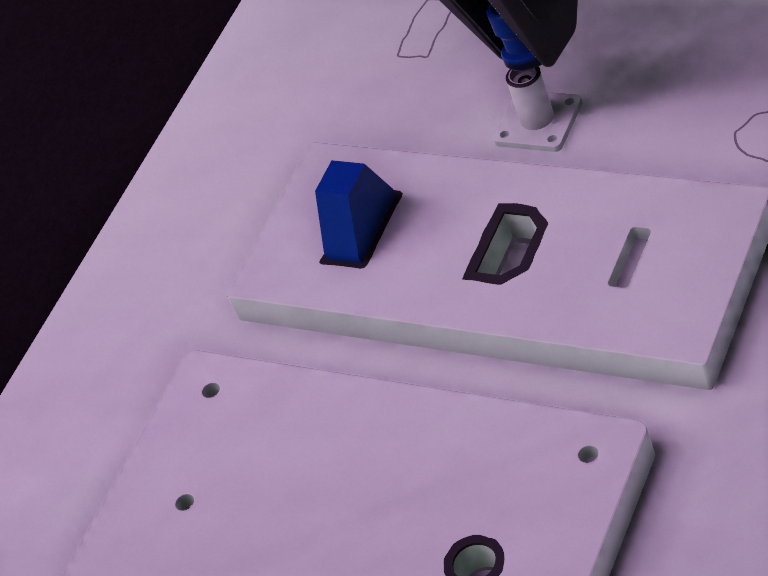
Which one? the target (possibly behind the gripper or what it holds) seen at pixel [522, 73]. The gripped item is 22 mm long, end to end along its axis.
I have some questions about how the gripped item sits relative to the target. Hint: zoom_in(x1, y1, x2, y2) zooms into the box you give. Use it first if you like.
zoom_in(490, 0, 610, 120)
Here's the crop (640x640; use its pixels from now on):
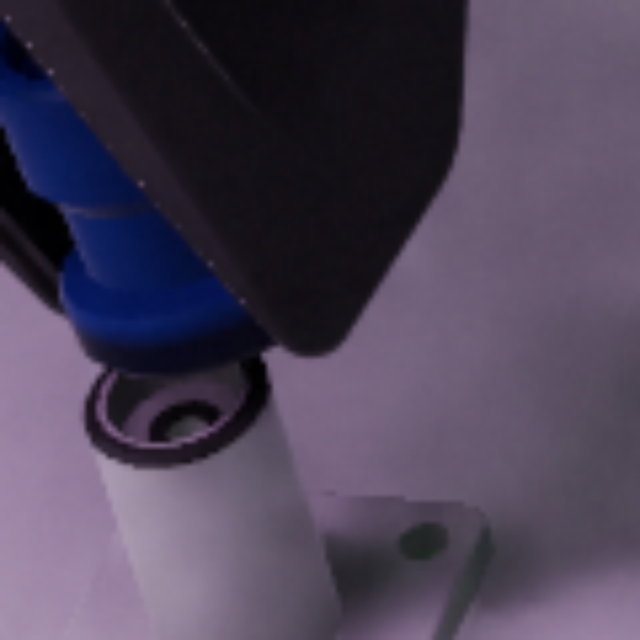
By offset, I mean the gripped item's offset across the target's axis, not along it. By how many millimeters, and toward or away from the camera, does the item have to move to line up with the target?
2.2 mm toward the camera.
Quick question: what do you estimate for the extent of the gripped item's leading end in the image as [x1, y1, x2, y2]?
[79, 204, 375, 384]
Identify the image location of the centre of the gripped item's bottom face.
(226, 293)
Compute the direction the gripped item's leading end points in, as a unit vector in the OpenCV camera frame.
[0.37, 0.76, 0.53]
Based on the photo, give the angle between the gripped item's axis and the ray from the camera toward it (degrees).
62 degrees
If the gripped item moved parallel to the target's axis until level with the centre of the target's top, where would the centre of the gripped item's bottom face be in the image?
(240, 335)
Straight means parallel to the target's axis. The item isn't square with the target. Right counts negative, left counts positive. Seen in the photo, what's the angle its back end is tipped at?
4°
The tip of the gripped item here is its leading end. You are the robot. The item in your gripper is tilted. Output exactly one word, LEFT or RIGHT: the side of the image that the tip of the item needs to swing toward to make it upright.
LEFT
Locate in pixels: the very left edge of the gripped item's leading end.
(81, 351)
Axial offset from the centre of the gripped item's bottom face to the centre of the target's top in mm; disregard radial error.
2.5 mm
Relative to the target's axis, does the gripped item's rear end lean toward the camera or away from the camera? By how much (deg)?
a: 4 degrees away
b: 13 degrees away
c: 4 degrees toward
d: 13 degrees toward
b
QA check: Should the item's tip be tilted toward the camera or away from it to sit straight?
The tip should be tilted 13° away from the camera.
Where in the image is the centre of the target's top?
(173, 391)
